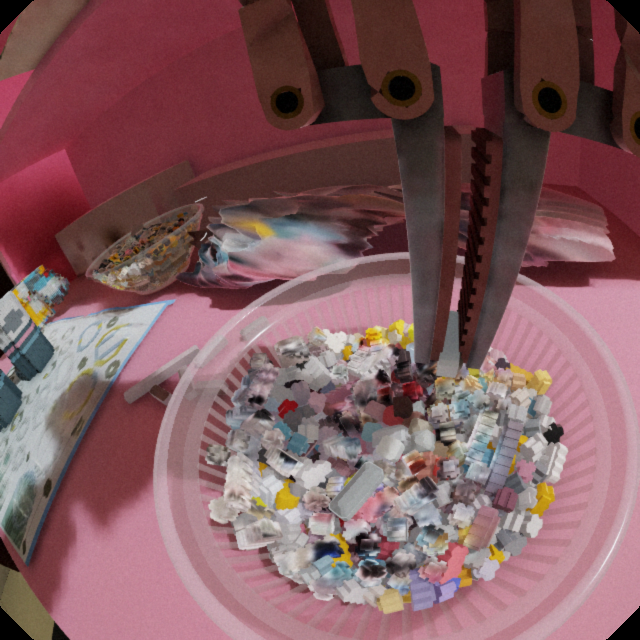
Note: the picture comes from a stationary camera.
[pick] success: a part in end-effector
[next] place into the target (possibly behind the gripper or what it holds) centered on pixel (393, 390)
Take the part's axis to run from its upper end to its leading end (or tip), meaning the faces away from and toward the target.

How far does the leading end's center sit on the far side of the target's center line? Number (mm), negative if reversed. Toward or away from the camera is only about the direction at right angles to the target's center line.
11.4
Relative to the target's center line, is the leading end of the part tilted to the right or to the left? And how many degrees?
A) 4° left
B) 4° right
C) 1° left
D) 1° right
A
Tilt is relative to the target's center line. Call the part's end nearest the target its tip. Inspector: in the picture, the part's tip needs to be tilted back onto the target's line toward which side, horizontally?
Right
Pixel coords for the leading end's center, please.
[449, 350]
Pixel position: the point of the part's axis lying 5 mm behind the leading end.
[451, 339]
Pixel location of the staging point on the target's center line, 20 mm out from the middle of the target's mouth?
[388, 342]
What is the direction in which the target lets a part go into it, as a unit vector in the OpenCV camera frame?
[0.23, 0.74, 0.63]
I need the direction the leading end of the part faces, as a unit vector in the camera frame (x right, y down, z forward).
[0.19, 0.68, 0.71]
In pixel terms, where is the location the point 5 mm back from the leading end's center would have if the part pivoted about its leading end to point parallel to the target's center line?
[450, 338]
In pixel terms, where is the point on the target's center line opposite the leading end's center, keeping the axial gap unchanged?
[392, 380]
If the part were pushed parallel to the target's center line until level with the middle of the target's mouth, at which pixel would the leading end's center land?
[447, 360]
